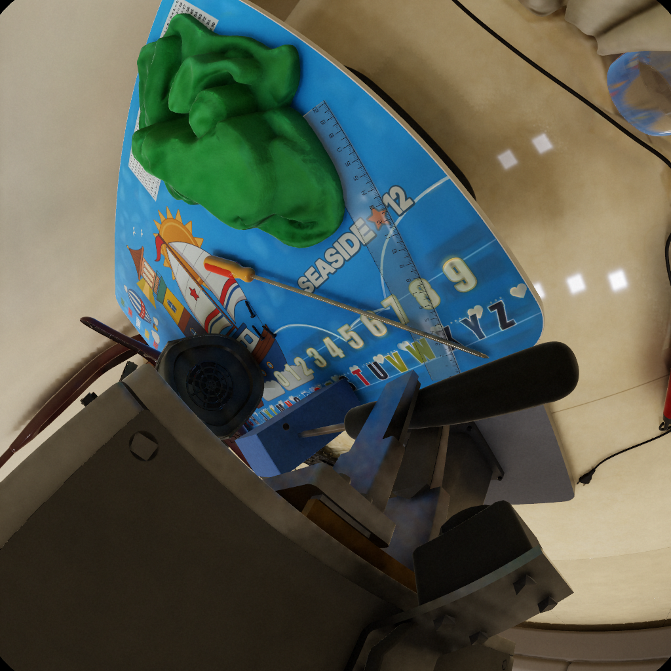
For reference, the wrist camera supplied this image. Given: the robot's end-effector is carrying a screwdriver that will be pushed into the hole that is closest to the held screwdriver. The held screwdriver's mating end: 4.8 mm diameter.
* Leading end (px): (298, 435)
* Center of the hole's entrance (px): (286, 426)
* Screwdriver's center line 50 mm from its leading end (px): (333, 429)
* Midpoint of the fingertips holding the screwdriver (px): (418, 401)
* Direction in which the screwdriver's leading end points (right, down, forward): [-0.53, 0.34, 0.78]
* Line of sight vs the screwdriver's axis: 25.7°
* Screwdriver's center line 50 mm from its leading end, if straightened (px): (336, 426)
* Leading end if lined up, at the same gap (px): (295, 423)
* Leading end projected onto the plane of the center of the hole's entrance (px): (288, 437)
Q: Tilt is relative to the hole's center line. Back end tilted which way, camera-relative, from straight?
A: Toward the camera.
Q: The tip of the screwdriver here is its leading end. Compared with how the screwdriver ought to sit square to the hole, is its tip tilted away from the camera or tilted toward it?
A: Away from the camera
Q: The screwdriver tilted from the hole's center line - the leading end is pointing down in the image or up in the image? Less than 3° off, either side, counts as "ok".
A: ok
